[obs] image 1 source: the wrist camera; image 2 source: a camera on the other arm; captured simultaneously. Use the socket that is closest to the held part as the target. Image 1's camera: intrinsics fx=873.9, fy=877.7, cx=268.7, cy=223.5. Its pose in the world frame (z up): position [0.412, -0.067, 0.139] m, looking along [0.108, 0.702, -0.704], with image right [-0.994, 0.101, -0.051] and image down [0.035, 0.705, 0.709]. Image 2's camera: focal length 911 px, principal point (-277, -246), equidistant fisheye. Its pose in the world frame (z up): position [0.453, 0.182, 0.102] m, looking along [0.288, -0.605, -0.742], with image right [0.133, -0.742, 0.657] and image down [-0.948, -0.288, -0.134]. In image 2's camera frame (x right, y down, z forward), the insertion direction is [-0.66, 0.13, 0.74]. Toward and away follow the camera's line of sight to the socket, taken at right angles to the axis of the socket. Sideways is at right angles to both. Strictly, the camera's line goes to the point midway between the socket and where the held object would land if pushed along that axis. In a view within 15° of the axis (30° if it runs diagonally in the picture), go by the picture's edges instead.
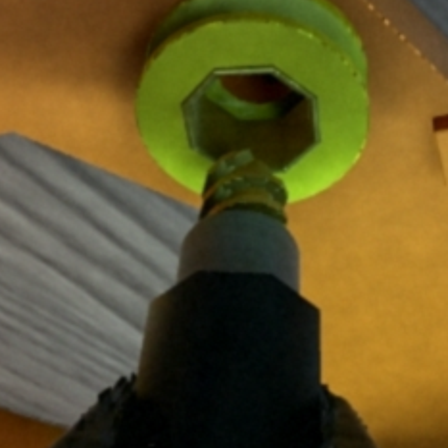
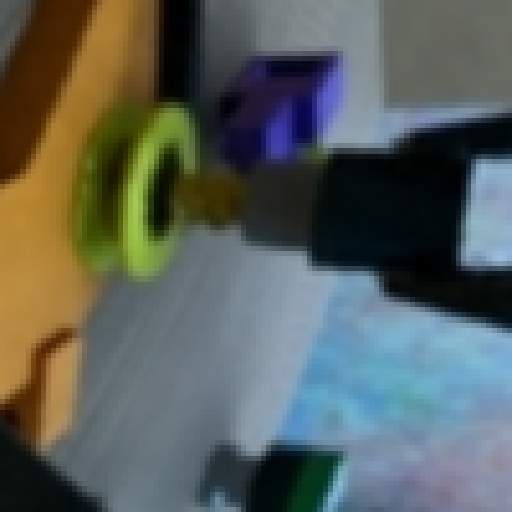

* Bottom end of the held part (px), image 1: (246, 177)
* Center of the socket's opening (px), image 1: (251, 124)
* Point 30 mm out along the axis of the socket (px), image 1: (235, 281)
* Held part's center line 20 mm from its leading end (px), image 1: (238, 279)
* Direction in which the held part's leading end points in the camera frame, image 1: [0.03, -0.70, 0.71]
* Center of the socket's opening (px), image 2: (166, 192)
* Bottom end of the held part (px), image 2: (178, 192)
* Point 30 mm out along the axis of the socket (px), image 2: (317, 205)
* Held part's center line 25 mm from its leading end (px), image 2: (308, 206)
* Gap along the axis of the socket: 4.6 mm
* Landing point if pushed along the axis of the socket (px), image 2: (155, 190)
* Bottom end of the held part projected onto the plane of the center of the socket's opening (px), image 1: (248, 156)
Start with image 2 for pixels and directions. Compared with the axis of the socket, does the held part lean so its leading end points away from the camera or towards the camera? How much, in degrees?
1° towards
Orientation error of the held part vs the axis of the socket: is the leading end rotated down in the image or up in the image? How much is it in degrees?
1° up
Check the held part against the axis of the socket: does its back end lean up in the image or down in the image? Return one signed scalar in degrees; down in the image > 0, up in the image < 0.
1
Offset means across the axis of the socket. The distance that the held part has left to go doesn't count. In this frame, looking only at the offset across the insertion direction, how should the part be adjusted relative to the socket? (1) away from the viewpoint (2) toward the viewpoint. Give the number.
1
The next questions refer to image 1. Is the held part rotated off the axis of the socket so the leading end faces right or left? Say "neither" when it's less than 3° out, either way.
neither
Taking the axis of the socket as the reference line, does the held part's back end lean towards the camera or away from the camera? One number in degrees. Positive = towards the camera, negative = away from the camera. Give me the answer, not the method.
1
